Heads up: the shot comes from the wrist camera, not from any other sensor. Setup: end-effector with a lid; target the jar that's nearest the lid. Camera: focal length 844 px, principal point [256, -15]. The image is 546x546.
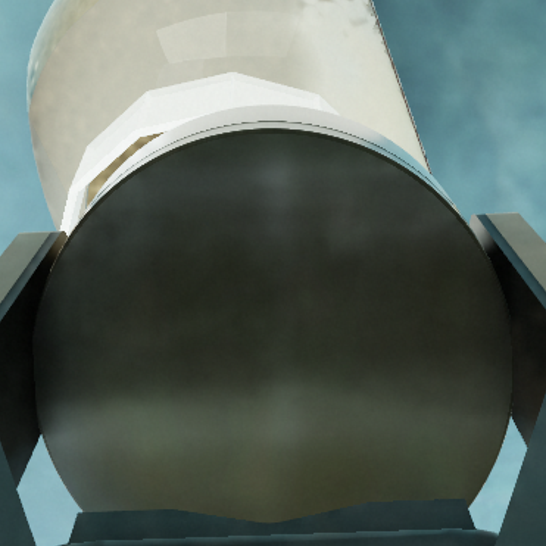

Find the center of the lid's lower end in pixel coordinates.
[271, 315]
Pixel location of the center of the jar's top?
[228, 269]
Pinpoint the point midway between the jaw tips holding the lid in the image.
[270, 285]
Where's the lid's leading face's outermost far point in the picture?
[263, 521]
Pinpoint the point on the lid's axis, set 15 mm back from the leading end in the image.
[272, 363]
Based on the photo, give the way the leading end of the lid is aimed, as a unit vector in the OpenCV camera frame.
[0.02, -0.04, 1.00]
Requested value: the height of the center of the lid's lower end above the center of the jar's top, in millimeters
11 mm
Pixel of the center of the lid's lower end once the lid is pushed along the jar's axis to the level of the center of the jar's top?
[271, 270]
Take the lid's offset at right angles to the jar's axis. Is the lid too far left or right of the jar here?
right
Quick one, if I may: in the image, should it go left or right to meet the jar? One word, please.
left
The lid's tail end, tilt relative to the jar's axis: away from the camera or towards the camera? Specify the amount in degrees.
Towards, 16 degrees
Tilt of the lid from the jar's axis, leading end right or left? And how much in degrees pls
0 degrees
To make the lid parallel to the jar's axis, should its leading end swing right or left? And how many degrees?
0 degrees
